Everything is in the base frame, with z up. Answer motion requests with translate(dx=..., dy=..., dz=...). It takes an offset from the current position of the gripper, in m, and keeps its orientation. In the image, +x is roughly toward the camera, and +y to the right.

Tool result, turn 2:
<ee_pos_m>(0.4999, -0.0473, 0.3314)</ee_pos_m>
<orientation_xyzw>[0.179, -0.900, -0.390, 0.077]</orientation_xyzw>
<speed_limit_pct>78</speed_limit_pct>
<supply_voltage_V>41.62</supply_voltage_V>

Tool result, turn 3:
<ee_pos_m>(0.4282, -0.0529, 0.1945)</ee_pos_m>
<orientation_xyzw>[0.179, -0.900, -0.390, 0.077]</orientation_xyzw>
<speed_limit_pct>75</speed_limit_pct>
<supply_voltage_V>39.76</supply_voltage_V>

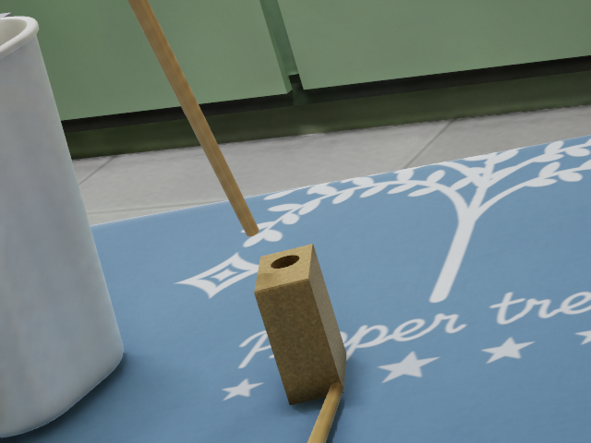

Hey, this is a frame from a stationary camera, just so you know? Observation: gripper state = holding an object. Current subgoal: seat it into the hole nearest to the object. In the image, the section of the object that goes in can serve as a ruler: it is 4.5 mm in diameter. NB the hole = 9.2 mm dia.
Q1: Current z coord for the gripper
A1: 0.1945
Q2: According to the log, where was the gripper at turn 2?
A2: (0.4999, -0.0473, 0.3314)
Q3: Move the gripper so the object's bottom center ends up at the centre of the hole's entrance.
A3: translate(dx=-0.0033, dy=0.0064, dz=-0.0128)
